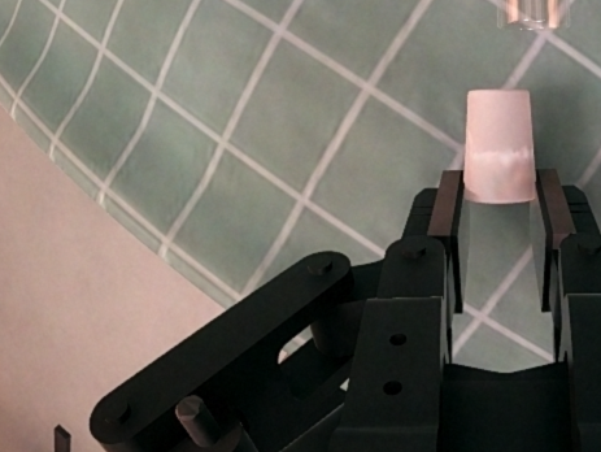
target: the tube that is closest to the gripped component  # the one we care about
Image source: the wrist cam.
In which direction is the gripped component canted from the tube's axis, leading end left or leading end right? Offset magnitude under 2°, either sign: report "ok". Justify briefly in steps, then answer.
Leading end at [498, 90]
20 mm back along its center line: [499, 166]
If it were straight, that would be at [500, 166]
The difference has a component of 0.2 px left
At about 3.78 px/mm, that's 0.2 / 3.78 = 0.1 mm
Its back end leans asin(0.1 / 20) = 0° that way
So: ok

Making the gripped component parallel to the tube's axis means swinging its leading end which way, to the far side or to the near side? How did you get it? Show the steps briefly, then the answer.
Leading end at [498, 90]
20 mm back along its center line: [499, 166]
If it were straight, that would be at [500, 166]
The difference has a component of 1.0 px to the near side
At about 0.7 px/mm, that's 1.0 / 0.7 = 1.4 mm
Its back end leans asin(1.4 / 20) = 4° that way, so its leading end points to the far side
So: near side
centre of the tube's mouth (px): [533, 26]
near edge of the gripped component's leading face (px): [497, 89]
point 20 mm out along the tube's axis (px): [535, 99]
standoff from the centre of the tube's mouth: 17.3 mm
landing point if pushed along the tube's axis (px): [496, 24]
